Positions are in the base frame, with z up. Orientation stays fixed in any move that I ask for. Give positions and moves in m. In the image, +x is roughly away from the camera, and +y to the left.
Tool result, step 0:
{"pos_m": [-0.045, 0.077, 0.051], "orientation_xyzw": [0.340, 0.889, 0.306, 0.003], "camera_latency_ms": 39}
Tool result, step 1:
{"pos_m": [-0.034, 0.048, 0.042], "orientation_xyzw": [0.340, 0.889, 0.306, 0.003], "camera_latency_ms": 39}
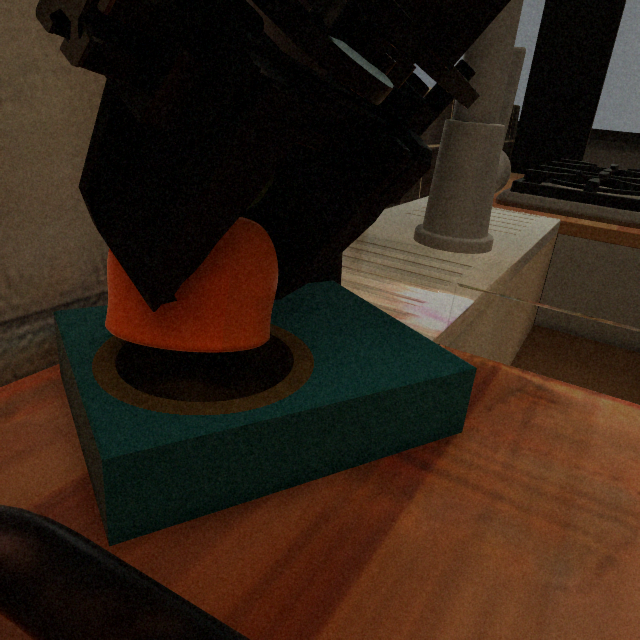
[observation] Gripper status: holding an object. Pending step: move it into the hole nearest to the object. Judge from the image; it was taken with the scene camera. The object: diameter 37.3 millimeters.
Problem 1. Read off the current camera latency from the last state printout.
39 ms
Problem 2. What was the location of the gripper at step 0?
[-0.045, 0.077, 0.051]
